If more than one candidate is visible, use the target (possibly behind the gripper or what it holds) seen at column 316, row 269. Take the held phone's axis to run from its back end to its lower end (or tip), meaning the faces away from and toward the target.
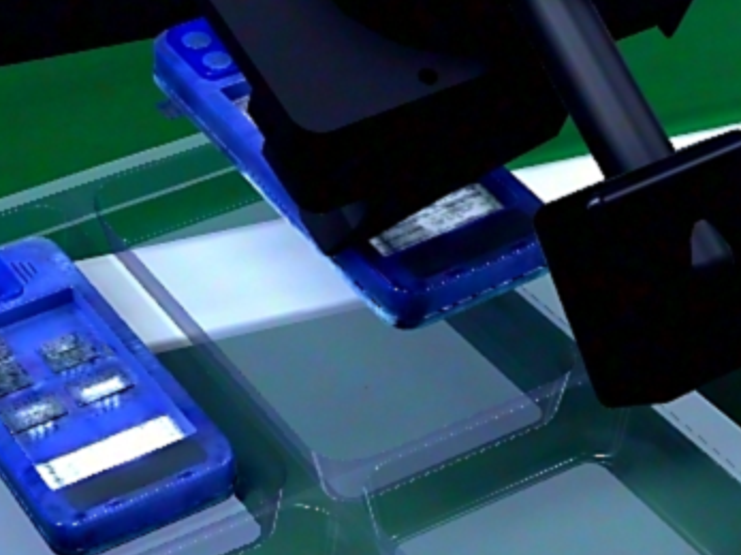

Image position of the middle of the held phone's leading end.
[337, 169]
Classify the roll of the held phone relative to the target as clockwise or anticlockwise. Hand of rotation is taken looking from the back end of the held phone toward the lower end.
anticlockwise
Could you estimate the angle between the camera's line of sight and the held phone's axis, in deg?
52
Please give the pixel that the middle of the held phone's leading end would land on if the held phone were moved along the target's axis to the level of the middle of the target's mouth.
[341, 281]
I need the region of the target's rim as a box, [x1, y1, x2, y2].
[76, 114, 596, 472]
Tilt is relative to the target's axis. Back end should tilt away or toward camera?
away
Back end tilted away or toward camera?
toward
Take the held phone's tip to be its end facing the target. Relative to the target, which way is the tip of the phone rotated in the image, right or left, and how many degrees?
Left, 5 degrees
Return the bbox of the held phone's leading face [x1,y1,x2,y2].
[155, 27, 548, 333]
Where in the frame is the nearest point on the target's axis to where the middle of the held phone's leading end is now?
[311, 158]
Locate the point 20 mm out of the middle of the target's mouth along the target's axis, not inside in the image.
[314, 212]
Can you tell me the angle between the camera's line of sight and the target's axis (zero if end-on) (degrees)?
55
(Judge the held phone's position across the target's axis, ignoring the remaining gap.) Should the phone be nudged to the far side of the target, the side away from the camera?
Yes
